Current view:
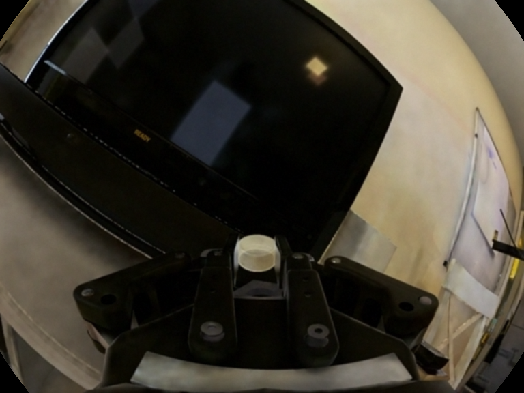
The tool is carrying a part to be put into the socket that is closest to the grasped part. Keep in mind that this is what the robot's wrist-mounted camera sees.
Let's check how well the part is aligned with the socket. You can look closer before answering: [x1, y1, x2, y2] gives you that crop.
[210, 240, 310, 340]
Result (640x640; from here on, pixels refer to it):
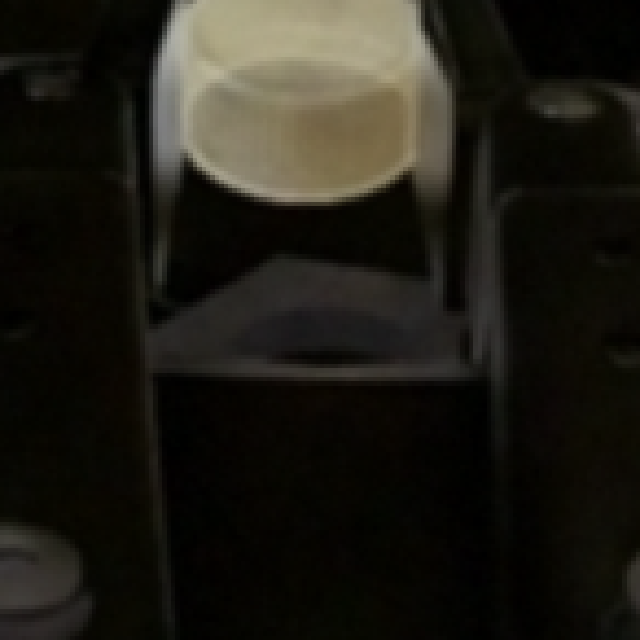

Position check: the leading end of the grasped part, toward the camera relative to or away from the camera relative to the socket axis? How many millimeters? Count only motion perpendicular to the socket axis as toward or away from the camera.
away, 6.8 mm

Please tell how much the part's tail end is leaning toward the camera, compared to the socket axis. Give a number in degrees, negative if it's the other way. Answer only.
2

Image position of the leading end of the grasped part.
(301, 123)

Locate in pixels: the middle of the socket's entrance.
(318, 387)

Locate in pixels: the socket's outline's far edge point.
(312, 307)

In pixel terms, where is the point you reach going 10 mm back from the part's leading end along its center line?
(304, 48)

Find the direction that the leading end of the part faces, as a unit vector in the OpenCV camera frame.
[-0.04, 0.94, 0.34]

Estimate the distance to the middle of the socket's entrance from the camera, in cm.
16.6 cm

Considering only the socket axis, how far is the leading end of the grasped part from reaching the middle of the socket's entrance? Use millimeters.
34.9 mm

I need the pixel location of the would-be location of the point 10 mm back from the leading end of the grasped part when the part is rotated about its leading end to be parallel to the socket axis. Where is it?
(296, 47)

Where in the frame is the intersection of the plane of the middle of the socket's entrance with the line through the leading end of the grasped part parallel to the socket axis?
(320, 347)
